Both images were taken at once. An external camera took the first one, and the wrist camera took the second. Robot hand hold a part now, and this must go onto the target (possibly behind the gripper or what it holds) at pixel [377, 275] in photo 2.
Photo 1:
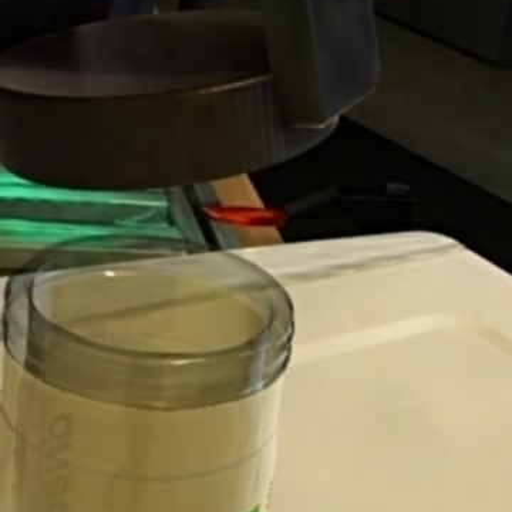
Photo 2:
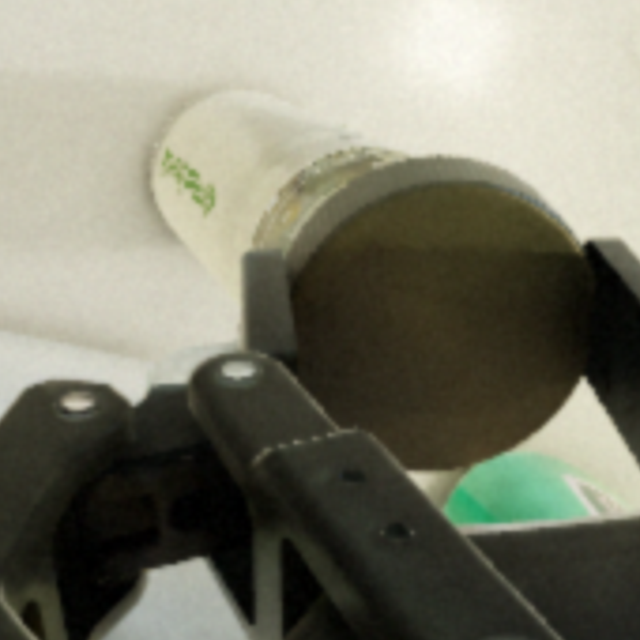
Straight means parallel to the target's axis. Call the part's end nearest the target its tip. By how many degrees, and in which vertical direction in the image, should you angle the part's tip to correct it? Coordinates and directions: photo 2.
6° down
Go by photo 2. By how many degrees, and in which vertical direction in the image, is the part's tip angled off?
6° up
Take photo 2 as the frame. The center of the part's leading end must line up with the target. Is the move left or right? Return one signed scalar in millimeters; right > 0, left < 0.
2
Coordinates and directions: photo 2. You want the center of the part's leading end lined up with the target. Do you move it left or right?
Right
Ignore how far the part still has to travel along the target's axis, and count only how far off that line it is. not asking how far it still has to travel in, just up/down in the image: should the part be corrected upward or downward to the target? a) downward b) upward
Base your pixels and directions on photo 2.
a
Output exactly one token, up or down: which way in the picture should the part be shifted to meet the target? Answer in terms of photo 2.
down
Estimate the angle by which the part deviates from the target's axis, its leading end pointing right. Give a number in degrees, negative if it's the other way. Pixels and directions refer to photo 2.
13
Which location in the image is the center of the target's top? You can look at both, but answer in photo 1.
[155, 291]
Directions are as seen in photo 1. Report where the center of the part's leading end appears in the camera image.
[172, 132]
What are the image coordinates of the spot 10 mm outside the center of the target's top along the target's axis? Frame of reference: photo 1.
[160, 234]
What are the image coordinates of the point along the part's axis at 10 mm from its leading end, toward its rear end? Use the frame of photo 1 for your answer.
[161, 68]
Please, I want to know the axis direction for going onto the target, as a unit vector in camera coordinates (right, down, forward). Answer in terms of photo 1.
[-0.20, 0.86, 0.46]
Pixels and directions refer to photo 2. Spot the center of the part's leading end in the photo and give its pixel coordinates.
[429, 303]
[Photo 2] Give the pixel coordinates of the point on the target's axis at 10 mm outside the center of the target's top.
[398, 290]
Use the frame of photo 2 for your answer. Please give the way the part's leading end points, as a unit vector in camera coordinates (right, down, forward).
[-0.08, -0.33, 0.94]
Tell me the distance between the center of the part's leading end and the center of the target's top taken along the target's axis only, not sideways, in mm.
26 mm
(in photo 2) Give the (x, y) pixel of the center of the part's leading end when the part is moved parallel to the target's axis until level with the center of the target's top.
[369, 261]
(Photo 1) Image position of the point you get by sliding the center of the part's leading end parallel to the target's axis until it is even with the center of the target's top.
[157, 282]
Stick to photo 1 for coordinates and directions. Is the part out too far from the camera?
Yes
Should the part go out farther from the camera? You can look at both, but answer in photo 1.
No
